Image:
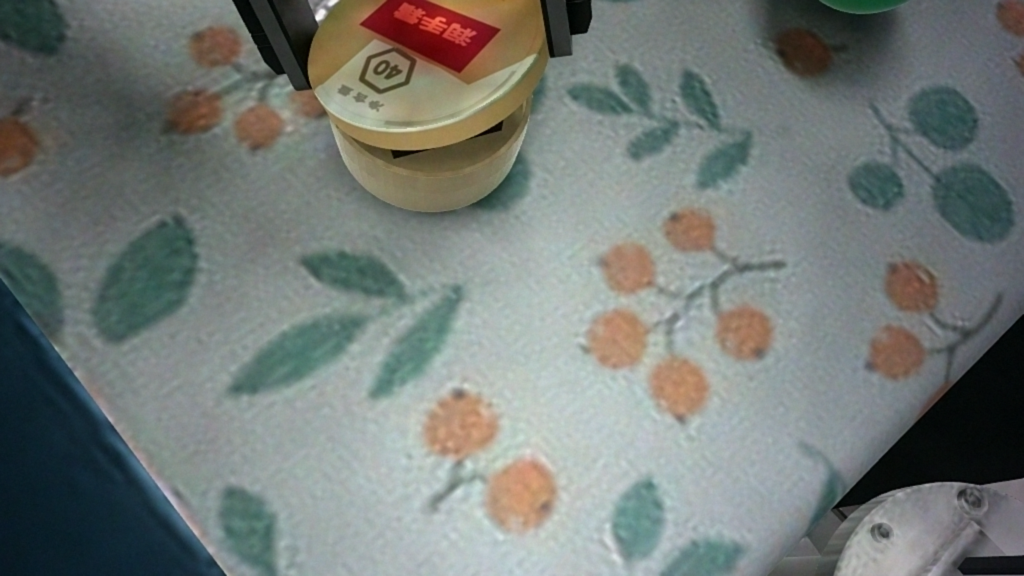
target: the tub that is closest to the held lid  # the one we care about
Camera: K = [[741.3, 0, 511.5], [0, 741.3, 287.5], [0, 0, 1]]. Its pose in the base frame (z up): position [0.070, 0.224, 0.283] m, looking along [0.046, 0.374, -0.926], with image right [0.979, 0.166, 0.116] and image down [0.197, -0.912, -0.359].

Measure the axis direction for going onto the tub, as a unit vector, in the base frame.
[0.00, 0.00, -1.00]
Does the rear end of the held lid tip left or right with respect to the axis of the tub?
Left
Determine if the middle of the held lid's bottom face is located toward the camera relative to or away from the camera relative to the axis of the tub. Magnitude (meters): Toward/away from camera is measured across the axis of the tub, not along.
Away, 0.0006 m
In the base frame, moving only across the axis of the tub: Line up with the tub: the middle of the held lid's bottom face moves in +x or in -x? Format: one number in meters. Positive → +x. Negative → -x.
-0.0006
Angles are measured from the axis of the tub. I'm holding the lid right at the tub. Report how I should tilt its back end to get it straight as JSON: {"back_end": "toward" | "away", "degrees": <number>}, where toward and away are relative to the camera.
{"back_end": "toward", "degrees": 9.9}
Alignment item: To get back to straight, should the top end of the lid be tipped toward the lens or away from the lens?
The top end should be tipped 9.9° toward the lens.
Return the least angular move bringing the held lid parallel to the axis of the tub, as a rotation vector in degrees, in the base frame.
[6, 18, 0]
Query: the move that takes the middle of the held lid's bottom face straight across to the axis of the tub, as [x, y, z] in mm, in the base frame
[-0.6, -0.7, 0.0]
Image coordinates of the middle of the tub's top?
[430, 86]
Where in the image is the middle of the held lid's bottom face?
[433, 59]
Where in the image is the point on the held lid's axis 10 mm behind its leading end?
[424, 34]
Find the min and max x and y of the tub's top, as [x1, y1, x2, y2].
[325, 4, 531, 176]
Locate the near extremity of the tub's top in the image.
[427, 178]
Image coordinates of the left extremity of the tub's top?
[323, 80]
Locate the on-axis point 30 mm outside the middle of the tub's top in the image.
[431, 23]
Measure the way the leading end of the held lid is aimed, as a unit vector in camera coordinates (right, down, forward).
[0.18, 0.50, 0.85]
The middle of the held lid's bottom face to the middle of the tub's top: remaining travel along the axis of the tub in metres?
0.0132 m
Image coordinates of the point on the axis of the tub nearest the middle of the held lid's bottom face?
[430, 60]
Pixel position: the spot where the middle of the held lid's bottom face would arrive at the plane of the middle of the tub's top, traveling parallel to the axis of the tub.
[432, 85]
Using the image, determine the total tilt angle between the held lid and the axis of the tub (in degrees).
19.4°
